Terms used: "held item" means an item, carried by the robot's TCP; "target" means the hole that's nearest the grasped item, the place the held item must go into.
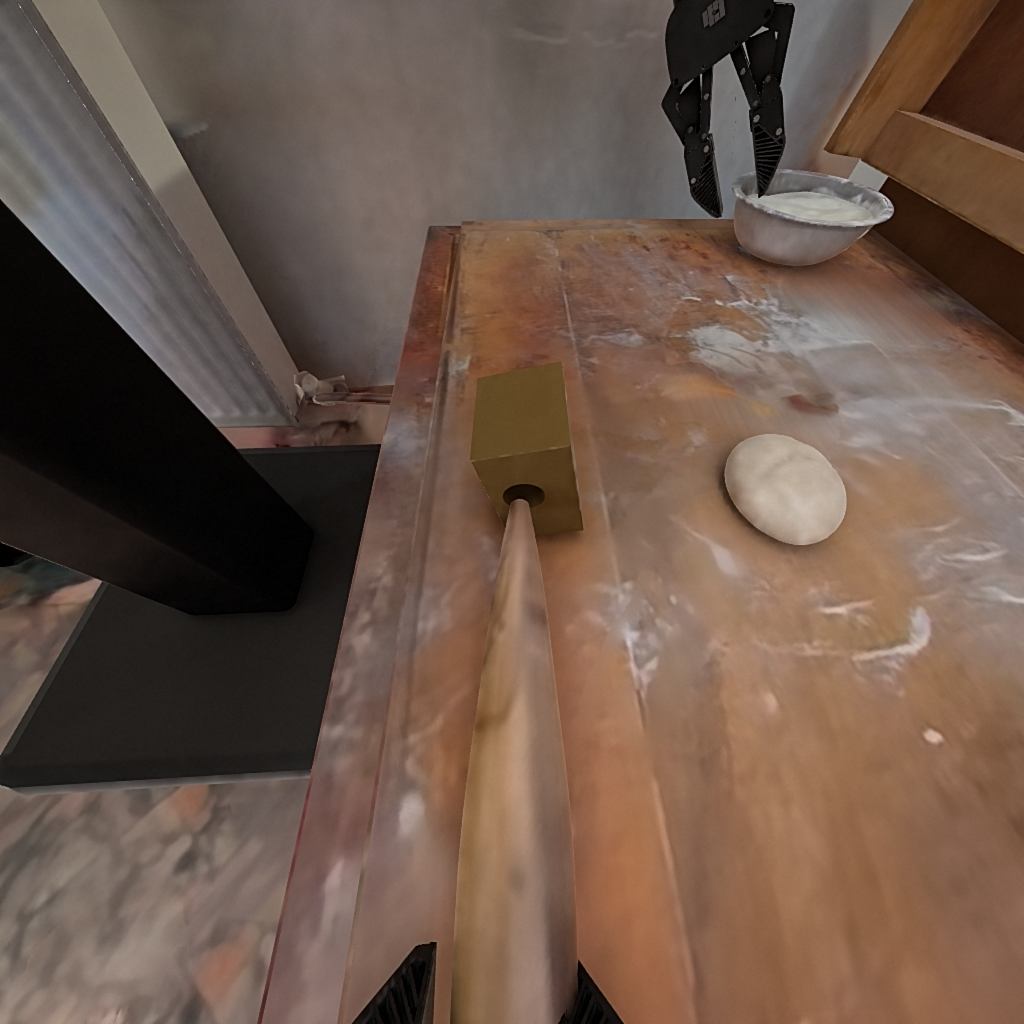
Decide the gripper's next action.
Shift the item 2 mm to the right and 2 mm further from the camera. Then slide it straight in.
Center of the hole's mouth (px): (523, 496)
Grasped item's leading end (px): (519, 501)
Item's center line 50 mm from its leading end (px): (518, 605)
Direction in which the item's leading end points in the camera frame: [0.02, -0.84, 0.54]
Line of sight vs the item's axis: 56°
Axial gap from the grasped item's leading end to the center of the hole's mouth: 4 mm
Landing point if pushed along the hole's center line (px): (519, 494)
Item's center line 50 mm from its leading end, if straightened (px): (520, 605)
